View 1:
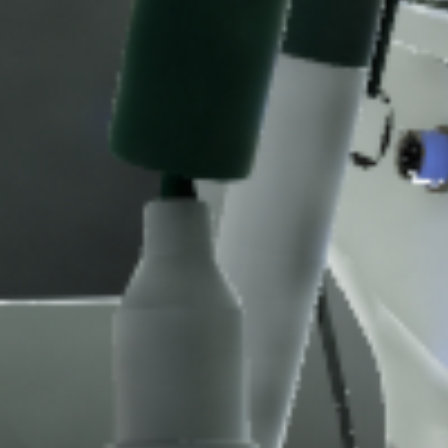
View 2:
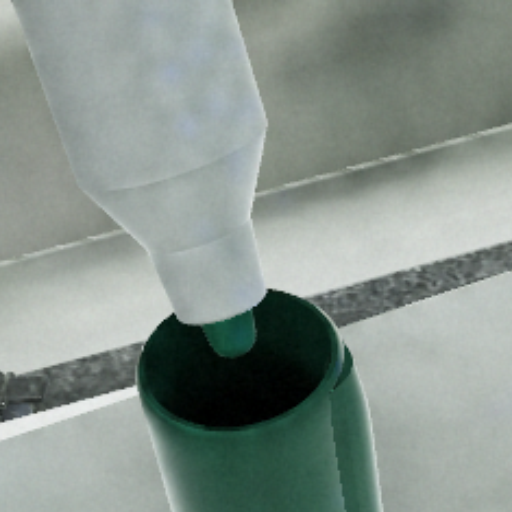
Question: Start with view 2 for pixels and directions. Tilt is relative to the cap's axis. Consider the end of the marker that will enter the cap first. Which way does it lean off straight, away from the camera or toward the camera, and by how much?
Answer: Toward the camera, 23°

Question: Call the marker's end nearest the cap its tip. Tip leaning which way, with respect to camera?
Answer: Toward the camera.

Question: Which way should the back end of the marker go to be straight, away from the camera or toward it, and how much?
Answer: Toward the camera, 23 degrees.

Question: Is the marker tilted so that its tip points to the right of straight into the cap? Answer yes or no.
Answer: yes

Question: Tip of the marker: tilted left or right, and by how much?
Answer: Right by 7°
